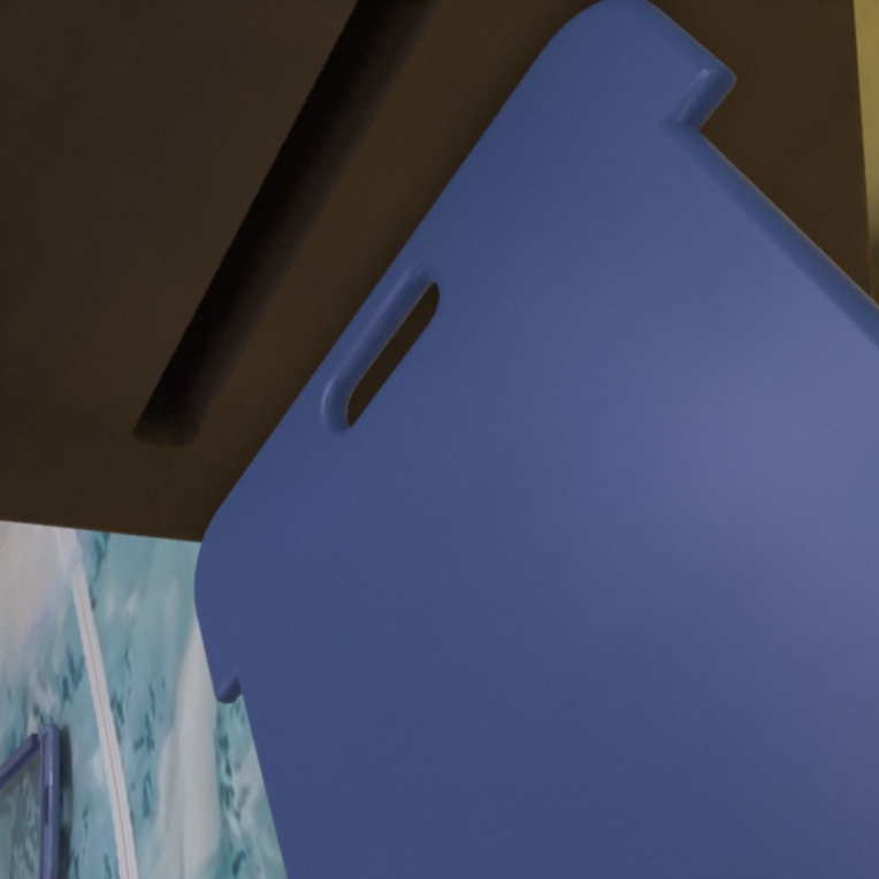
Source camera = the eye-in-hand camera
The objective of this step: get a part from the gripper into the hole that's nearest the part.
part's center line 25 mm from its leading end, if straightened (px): [470, 518]
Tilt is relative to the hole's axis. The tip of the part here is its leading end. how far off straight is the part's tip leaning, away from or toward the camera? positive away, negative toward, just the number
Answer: +2°
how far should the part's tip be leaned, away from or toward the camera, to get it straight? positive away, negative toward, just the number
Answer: -2°
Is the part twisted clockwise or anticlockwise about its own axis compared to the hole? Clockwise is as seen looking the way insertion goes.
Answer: clockwise
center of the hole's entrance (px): [301, 183]
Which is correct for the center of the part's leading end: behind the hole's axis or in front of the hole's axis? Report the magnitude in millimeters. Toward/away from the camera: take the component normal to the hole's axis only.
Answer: behind, 2.7 mm
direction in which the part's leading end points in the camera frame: [-0.33, -0.67, 0.66]
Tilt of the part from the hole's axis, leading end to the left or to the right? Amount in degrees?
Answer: 0°
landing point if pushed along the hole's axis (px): [315, 202]
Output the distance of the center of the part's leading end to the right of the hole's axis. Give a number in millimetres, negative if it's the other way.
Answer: 0.4
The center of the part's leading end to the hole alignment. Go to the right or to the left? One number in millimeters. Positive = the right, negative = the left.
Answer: -0.4
